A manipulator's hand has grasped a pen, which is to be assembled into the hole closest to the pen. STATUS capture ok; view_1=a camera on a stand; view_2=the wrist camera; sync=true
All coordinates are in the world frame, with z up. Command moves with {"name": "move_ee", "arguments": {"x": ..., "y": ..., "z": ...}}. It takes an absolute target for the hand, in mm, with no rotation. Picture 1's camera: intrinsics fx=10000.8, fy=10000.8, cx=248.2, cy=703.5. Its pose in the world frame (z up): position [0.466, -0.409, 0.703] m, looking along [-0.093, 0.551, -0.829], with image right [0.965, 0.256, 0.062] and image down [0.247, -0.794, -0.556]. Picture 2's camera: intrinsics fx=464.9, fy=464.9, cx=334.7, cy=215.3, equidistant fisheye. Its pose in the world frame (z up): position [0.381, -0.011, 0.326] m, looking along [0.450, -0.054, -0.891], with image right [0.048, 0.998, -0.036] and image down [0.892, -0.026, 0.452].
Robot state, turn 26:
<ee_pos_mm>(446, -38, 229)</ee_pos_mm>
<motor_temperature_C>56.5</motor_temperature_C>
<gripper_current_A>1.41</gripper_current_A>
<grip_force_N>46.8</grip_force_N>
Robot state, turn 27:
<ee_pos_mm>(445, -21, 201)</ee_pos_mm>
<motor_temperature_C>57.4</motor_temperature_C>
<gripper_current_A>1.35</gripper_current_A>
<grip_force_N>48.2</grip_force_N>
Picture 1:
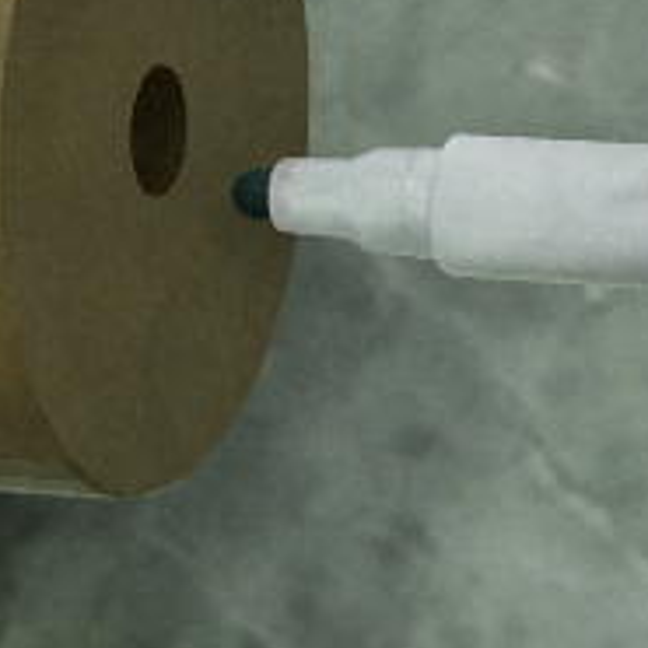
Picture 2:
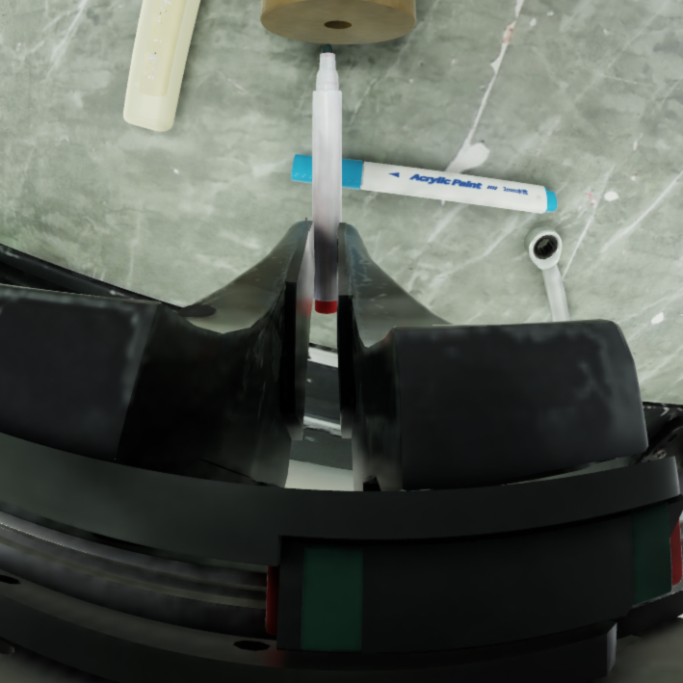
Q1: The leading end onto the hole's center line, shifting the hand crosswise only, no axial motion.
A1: {"name": "move_ee", "arguments": {"x": 444, "y": -18, "z": 203}}
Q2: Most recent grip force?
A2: 48.2 N
